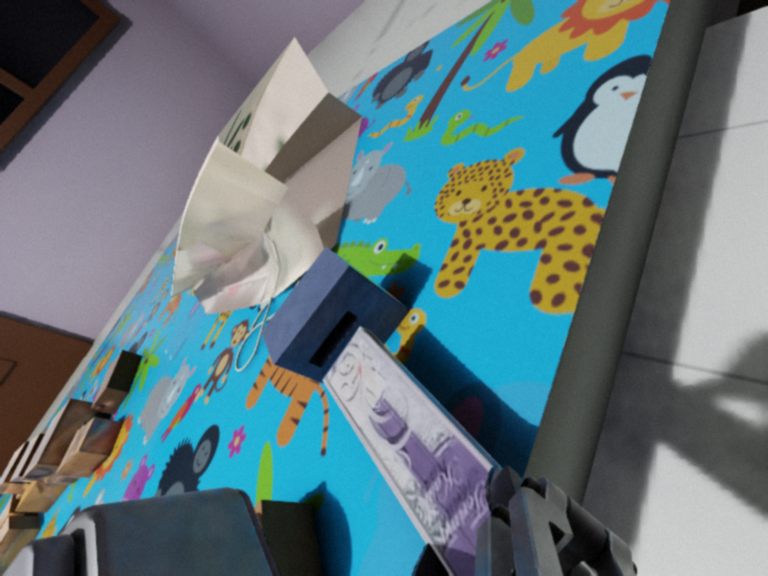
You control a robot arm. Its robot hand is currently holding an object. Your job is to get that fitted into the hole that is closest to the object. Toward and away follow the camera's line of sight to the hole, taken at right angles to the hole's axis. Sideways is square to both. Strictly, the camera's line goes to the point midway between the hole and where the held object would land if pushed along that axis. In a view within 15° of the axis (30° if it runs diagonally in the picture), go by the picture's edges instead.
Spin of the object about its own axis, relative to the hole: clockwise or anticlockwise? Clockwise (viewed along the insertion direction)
anticlockwise

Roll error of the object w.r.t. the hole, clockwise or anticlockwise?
anticlockwise

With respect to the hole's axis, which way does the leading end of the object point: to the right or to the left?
left

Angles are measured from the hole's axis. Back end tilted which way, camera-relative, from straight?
Away from the camera.

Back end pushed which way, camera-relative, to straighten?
Toward the camera.

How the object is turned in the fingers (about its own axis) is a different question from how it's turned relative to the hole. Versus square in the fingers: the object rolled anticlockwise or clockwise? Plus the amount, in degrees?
anticlockwise, 1°

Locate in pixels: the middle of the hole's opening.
(334, 339)

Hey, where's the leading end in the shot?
(345, 354)

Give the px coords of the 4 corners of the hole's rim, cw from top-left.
(347, 310), (360, 318), (321, 368), (307, 362)

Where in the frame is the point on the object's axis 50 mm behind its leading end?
(382, 401)

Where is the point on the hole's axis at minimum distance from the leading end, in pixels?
(345, 355)

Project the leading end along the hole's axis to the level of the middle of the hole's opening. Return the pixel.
(334, 339)
